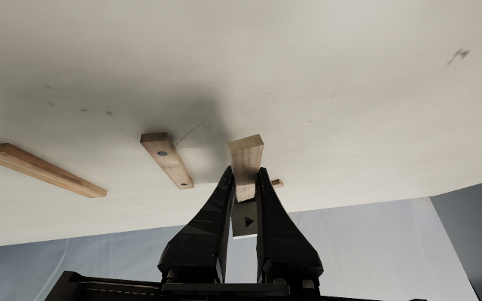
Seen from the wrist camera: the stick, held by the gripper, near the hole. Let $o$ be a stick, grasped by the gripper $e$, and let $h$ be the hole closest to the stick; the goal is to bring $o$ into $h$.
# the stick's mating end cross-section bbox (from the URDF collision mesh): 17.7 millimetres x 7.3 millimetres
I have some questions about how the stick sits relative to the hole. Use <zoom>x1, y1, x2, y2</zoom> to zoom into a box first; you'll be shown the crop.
<zoom>200, 130, 300, 230</zoom>
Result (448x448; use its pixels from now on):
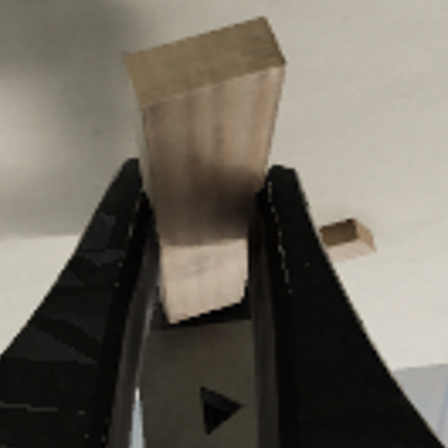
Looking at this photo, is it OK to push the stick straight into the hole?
Not yet. Roll the stick 11° clockwise, as seen from its rear end. Then guide it straight in.
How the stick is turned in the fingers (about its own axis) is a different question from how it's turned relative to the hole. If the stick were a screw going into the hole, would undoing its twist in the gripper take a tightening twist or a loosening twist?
It would take a tightening twist of 22 degrees.
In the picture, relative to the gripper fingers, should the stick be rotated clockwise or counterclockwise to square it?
It should be rotated clockwise.
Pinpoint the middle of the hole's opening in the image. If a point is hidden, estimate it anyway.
(202, 298)
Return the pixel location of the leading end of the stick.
(201, 297)
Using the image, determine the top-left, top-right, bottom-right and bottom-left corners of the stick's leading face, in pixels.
(159, 295), (231, 271), (242, 300), (169, 325)
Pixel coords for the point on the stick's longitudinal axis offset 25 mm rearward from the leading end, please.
(201, 267)
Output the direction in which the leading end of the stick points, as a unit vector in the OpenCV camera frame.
[0.01, 0.47, 0.88]
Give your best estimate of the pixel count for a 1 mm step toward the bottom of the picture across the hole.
4.3
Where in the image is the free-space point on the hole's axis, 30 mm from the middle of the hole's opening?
(206, 260)
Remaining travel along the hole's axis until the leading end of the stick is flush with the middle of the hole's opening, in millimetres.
Hard to tell when looking along the axis: roughly 0 to 4 mm. A side view would settle it.
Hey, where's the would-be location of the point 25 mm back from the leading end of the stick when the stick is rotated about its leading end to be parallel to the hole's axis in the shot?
(203, 266)
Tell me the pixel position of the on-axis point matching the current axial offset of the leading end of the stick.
(202, 297)
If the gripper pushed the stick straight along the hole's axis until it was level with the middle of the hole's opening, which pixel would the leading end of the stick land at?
(201, 298)
